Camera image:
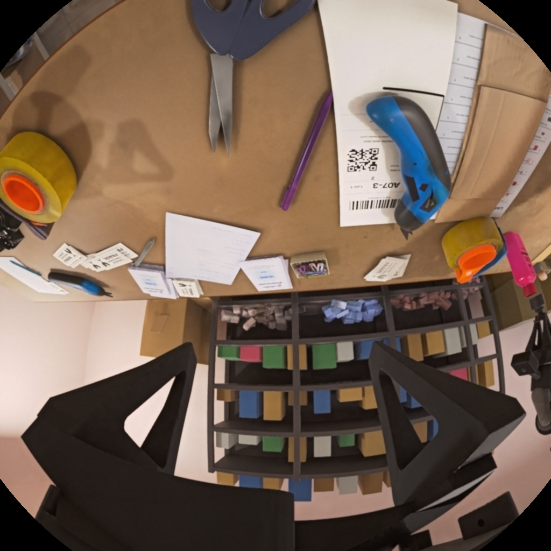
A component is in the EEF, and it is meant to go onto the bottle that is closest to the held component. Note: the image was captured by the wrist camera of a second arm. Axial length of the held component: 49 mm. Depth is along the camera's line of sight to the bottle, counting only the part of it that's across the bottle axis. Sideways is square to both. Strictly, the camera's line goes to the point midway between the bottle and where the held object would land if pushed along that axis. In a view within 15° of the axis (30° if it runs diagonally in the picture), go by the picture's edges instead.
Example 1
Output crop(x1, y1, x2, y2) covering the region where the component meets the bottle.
crop(451, 260, 551, 360)
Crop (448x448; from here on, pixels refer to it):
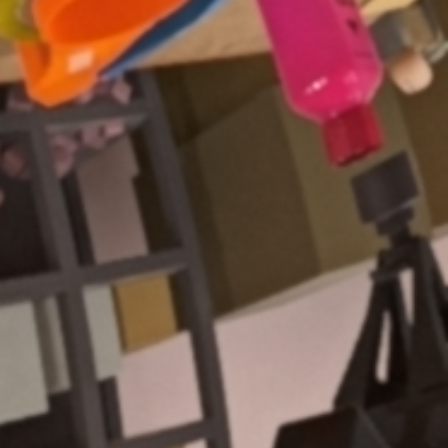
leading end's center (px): [378, 165]
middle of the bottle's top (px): [357, 156]
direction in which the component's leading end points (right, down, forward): [-0.09, -0.90, 0.42]
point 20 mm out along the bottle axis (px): [369, 199]
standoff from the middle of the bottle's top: 5.6 mm
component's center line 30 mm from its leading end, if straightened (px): [394, 229]
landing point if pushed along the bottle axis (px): [375, 153]
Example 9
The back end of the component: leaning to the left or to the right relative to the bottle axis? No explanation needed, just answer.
right
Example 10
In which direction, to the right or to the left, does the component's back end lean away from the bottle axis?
right
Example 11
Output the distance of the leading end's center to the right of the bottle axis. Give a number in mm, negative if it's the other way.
9.3
